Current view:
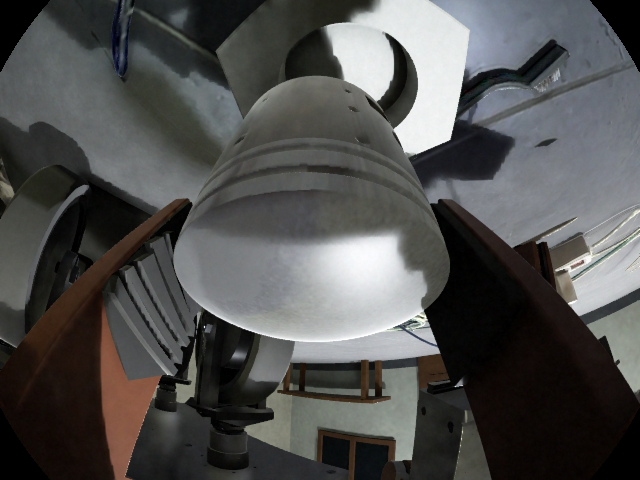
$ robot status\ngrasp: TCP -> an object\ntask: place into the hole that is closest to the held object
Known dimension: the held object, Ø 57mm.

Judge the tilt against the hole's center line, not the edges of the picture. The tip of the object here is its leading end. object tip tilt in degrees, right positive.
-2

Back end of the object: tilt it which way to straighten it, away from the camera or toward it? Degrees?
Away from the camera, 9°

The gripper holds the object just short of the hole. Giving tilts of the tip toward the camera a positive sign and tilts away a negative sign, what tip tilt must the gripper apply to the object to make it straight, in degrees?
+9°

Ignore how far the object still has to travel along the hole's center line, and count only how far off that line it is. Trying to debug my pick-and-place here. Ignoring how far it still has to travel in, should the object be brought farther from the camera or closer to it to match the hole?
Closer

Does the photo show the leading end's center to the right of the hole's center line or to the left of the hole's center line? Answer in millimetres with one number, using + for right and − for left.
-13.0

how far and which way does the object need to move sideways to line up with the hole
13.0 mm right

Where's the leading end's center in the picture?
(316, 149)

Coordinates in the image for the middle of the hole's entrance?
(349, 89)

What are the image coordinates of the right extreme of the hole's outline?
(417, 94)

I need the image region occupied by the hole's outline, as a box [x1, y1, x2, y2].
[278, 22, 418, 142]

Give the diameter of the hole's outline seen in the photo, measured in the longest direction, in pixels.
140 px

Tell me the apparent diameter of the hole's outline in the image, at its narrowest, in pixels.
120 px

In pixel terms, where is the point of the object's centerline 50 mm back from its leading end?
(311, 260)

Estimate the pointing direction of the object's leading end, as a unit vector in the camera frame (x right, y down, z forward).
[0.01, -0.77, 0.64]

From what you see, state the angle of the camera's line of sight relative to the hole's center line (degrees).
25 deg

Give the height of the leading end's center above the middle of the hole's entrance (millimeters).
24.2 mm

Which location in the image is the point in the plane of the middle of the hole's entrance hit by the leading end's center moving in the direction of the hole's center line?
(318, 116)
